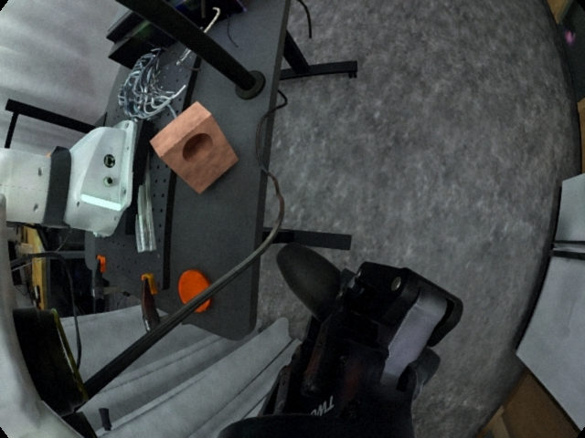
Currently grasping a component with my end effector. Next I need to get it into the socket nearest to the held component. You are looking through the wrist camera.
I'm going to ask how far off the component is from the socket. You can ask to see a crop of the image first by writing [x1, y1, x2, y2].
[110, 110, 370, 370]
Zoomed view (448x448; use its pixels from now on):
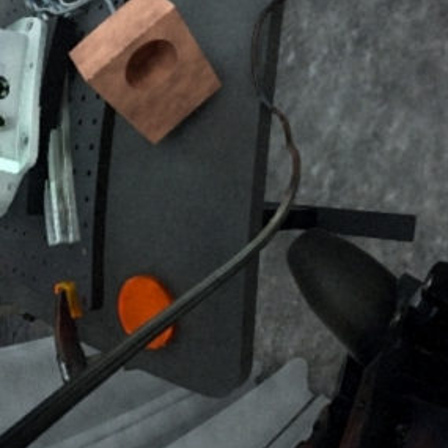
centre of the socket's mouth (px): (151, 65)
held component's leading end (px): (305, 246)
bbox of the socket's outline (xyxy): [125, 39, 177, 90]
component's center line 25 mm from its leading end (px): (336, 278)
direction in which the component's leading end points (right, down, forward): [-0.60, -0.53, 0.60]
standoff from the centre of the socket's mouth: 163.3 mm
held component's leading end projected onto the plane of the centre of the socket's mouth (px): (148, 68)
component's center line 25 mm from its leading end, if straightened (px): (338, 282)
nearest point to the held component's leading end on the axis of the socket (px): (309, 242)

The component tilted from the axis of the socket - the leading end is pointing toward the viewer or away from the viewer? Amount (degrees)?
18° away
